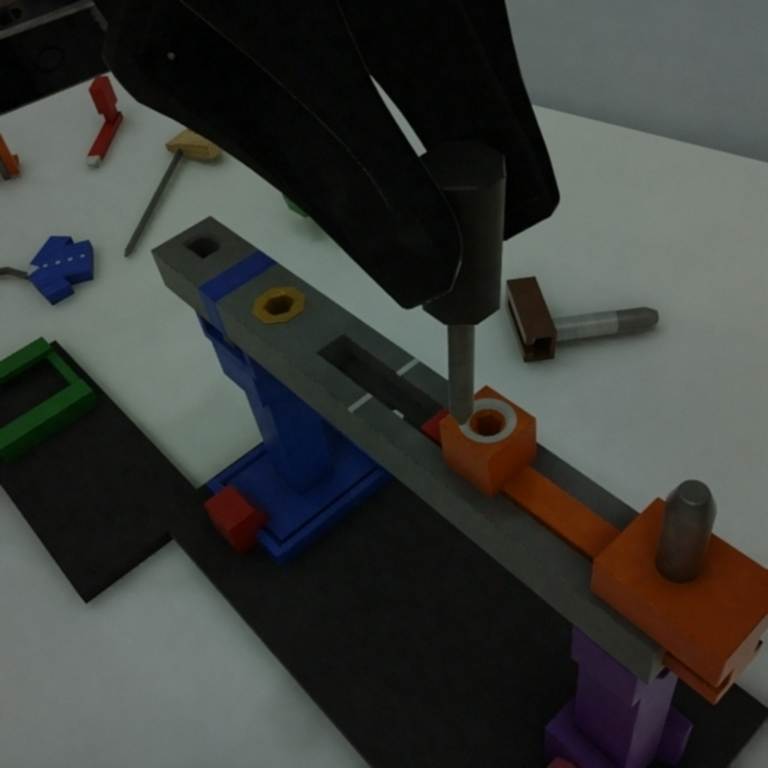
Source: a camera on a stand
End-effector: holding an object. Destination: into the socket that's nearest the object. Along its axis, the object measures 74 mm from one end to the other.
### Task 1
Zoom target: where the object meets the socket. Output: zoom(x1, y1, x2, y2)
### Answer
zoom(370, 330, 610, 570)
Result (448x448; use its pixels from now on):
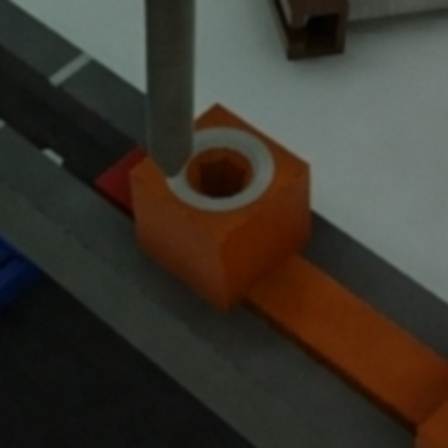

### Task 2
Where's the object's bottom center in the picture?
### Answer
[170, 173]

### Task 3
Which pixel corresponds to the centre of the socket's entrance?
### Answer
[218, 168]

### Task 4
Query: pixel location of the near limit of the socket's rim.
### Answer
[221, 196]

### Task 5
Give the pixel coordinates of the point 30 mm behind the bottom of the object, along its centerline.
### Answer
[170, 10]

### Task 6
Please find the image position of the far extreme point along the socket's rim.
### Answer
[216, 140]

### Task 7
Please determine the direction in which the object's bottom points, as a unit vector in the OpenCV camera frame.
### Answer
[0.07, 0.67, 0.74]

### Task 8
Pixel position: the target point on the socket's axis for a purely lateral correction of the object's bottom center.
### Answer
[215, 123]

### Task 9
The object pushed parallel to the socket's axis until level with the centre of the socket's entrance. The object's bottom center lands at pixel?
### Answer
[175, 217]

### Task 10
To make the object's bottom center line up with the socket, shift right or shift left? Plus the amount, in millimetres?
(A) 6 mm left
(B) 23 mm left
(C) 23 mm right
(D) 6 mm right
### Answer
D

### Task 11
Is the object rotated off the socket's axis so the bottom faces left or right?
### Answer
Left

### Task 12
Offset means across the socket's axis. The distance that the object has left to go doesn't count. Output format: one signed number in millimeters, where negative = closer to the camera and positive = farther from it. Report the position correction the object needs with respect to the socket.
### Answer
8

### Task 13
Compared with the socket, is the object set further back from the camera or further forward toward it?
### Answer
Further forward

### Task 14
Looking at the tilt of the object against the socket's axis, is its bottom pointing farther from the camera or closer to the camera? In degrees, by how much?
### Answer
Farther, 0.9°

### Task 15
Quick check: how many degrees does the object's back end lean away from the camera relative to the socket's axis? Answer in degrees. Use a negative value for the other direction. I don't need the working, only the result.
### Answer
-0.9
